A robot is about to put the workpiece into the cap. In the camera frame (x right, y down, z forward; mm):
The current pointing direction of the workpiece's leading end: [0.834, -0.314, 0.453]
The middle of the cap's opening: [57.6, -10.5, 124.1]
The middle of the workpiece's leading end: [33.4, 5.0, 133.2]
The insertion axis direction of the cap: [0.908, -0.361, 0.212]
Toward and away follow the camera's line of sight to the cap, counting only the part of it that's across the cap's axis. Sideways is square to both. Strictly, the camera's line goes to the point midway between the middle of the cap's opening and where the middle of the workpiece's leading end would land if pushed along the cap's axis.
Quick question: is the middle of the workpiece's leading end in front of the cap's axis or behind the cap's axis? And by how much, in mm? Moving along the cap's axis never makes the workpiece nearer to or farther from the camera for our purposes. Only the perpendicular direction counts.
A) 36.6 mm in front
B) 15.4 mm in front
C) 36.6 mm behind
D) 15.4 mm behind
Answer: D

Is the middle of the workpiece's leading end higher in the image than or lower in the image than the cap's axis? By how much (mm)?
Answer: 3.6 mm lower

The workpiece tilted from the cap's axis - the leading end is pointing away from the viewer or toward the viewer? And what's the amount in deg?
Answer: 15° away
